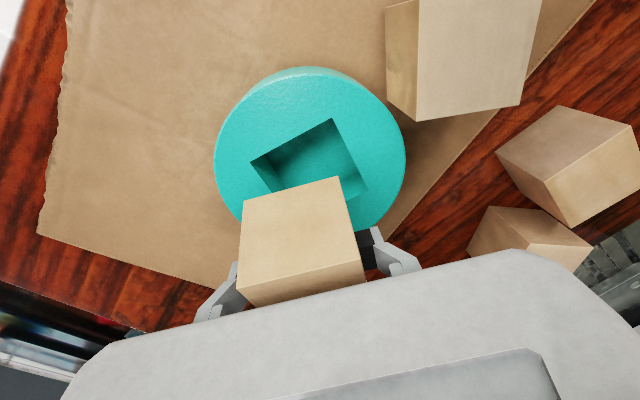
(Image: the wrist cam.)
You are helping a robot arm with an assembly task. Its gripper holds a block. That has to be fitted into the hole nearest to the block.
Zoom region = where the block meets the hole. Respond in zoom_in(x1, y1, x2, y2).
zoom_in(90, 100, 370, 380)
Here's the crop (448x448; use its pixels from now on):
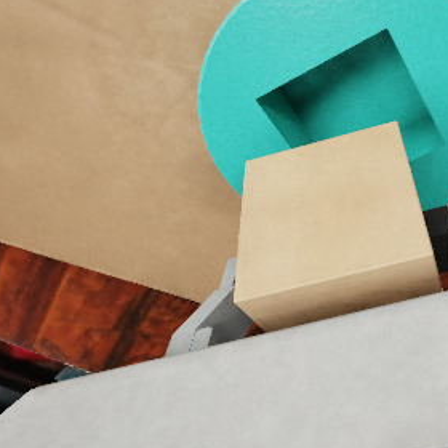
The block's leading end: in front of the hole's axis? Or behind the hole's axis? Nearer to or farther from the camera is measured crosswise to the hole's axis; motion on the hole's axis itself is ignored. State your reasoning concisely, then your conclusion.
Leading end at (341, 187), hole at (354, 123)
Gap along the axis ≈ 19.2 mm
Pushed straight in, it lands at (340, 163)
Its miss has a component of 39.8 px away from the viewer
Scale that way ≈ 1.93 px/mm
Offset = 39.8 / 1.93 = 20.6 mm
So: Behind
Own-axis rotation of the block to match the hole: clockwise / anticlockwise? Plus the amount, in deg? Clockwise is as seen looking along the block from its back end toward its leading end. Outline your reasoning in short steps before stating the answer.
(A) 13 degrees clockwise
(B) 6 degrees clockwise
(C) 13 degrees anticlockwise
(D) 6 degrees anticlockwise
Across its leading end, its midline runs from (274, 204) to (409, 169)
Matched to the hole, that would run from (281, 213) to (405, 159)
So it's rolled about 13° clockwise
So: C
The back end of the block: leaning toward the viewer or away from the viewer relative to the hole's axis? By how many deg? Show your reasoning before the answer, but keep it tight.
If it were straight, the block would be seen about 35° from end-on
It's seen about 50° from end-on
Its back end leans 50 - 35 = 15° away from the viewer, so its leading end points toward the viewer
So: Away, 15 degrees
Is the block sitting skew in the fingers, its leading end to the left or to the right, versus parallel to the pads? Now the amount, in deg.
0 degrees
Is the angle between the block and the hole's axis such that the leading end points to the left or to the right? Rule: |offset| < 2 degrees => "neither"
Left
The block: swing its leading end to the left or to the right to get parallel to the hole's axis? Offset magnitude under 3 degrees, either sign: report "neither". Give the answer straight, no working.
Right
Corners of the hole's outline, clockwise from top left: (255, 99), (387, 27), (445, 144), (328, 200)
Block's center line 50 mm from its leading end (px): (354, 295)
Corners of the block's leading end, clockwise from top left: (245, 160), (397, 119), (419, 208), (297, 239)
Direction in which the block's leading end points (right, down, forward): [-0.13, -0.71, 0.69]
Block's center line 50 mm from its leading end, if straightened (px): (342, 273)
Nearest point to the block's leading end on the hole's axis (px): (356, 144)
